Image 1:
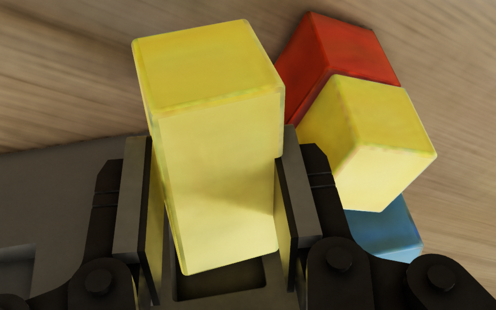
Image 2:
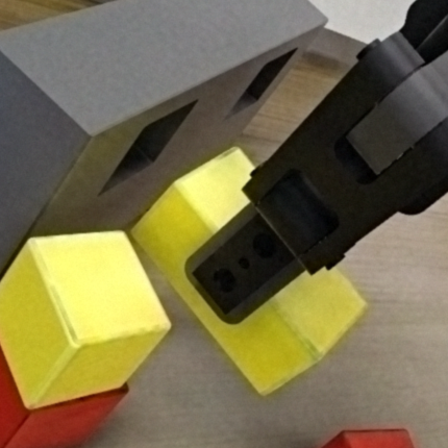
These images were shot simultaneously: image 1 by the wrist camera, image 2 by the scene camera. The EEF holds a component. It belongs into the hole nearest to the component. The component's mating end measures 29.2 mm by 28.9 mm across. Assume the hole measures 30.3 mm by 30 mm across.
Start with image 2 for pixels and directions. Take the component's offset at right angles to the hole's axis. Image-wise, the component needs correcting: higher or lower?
Higher
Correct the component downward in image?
No
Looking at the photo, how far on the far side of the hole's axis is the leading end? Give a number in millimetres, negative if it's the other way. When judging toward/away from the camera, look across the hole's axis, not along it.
-2.9
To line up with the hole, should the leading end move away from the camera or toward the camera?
away
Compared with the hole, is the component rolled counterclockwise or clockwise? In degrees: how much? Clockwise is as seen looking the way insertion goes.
counterclockwise, 9 degrees
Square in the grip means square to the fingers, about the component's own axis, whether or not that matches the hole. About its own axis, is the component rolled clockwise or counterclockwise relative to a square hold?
counterclockwise
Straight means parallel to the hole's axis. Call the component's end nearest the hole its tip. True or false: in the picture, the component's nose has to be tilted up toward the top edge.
False
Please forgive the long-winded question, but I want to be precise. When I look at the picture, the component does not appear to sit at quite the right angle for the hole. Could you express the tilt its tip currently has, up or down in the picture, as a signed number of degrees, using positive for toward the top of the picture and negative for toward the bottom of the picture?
+7°
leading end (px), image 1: (219, 226)
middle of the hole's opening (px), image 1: (215, 252)
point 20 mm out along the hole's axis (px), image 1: (207, 221)
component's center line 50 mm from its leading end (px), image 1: (207, 99)
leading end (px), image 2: (183, 187)
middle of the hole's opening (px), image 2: (149, 146)
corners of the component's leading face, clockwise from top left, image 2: (173, 180), (238, 142), (191, 192), (127, 232)
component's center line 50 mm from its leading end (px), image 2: (292, 321)
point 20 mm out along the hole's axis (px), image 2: (198, 193)
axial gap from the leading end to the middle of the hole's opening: 16.1 mm
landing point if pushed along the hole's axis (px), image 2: (143, 149)
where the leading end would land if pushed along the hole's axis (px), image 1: (225, 251)
